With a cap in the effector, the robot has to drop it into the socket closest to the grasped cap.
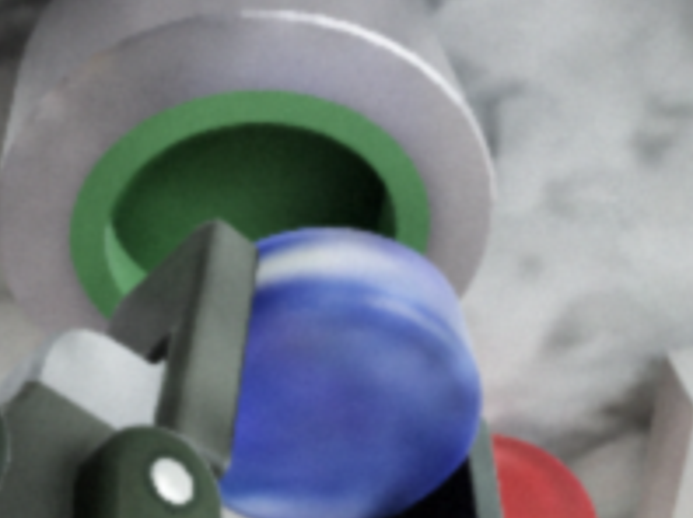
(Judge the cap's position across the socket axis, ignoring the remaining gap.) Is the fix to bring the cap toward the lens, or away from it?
Toward the lens, 3.4 mm.
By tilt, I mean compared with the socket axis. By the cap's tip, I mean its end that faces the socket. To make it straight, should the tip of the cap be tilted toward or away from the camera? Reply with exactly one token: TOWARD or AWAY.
TOWARD
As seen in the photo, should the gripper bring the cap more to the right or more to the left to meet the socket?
It should bring it more to the left.
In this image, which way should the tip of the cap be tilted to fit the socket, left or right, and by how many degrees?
Left, 4 degrees
